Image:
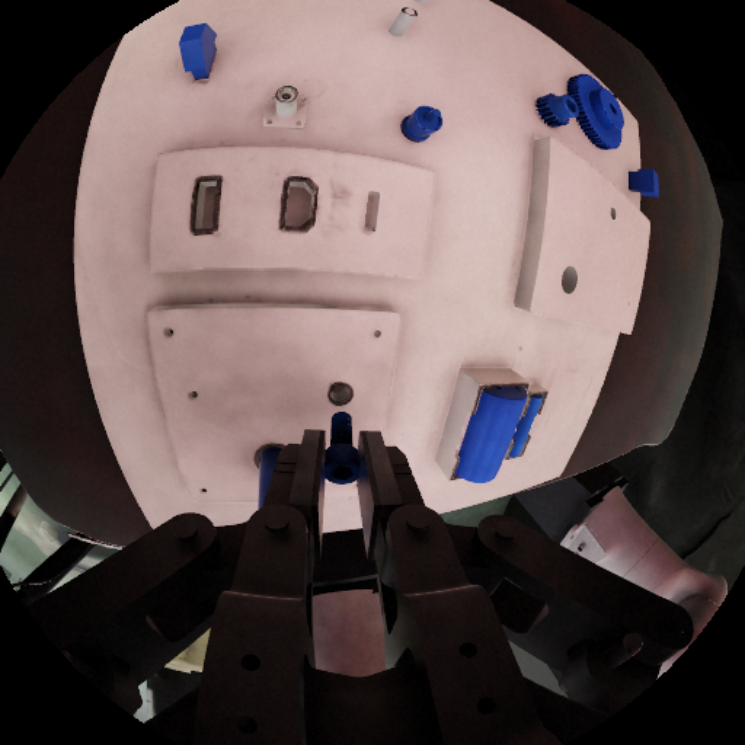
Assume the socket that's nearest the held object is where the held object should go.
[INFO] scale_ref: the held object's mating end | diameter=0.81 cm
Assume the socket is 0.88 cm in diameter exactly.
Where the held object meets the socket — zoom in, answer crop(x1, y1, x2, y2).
crop(280, 360, 430, 510)
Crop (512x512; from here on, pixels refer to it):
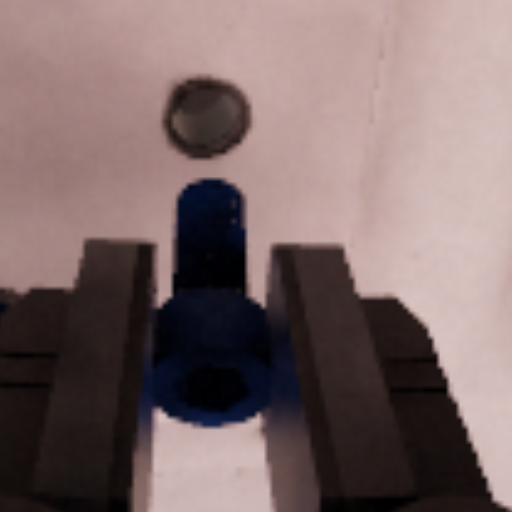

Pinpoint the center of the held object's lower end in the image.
(210, 202)

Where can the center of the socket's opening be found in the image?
(205, 118)

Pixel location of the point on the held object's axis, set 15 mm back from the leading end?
(210, 294)

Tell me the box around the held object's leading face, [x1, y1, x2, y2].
[175, 175, 244, 228]

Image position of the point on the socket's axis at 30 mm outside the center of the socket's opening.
(253, 247)

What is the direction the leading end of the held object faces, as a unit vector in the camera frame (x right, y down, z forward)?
[-0.09, -0.51, 0.85]

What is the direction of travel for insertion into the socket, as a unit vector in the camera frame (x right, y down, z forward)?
[-0.27, -0.40, 0.88]

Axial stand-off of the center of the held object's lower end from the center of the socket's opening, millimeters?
20 mm

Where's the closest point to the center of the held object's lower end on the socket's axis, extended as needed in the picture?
(235, 199)

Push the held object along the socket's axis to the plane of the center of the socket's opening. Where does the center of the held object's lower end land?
(183, 121)

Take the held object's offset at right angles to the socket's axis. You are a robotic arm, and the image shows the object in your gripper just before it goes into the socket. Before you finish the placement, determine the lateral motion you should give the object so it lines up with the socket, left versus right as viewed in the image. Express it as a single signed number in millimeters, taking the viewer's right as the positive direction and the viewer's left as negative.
+3 mm

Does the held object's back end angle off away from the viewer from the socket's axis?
Yes

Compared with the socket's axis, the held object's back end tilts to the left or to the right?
Left

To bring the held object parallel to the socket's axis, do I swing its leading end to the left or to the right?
Left

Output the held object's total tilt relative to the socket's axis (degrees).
12.3
